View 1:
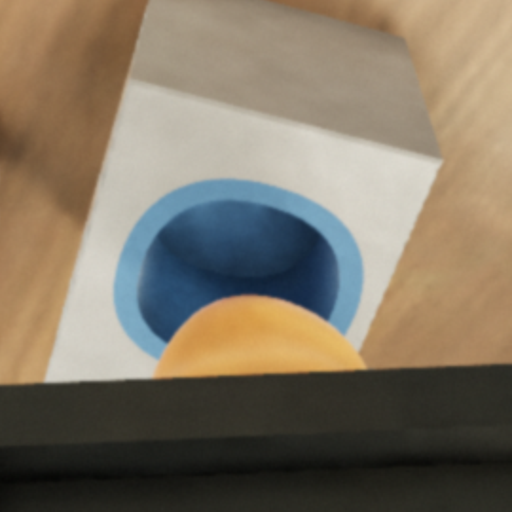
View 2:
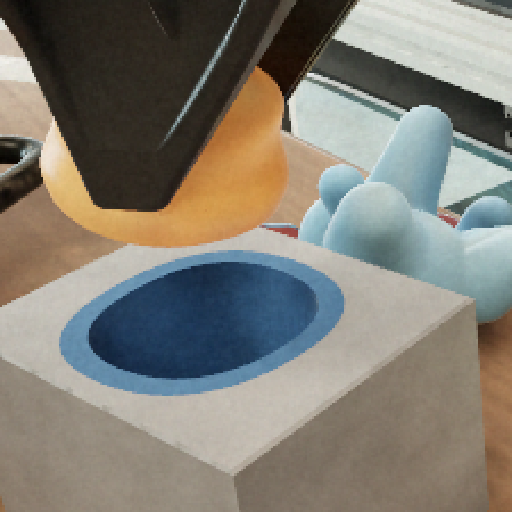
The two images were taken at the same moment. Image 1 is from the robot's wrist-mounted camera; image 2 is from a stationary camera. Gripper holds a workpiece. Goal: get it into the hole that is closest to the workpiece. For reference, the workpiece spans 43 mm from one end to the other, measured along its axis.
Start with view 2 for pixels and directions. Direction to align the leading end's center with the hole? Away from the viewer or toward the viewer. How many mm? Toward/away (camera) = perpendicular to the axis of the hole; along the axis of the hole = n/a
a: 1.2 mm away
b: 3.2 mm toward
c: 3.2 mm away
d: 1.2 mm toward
c

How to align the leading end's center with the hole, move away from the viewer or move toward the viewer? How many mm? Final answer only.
Away, 3.2 mm

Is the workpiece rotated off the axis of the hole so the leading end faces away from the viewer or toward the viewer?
Away

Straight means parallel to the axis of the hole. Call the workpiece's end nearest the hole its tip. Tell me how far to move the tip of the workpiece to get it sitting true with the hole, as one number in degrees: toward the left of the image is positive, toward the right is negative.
-10°

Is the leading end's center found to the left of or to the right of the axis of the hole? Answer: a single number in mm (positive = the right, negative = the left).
-2.1
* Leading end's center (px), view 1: (257, 396)
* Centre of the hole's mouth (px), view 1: (237, 286)
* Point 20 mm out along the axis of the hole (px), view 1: (235, 365)
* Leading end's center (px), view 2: (168, 190)
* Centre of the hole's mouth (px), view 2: (205, 315)
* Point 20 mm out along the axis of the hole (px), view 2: (187, 217)
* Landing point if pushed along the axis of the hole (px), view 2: (195, 326)
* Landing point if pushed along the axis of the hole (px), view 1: (257, 285)
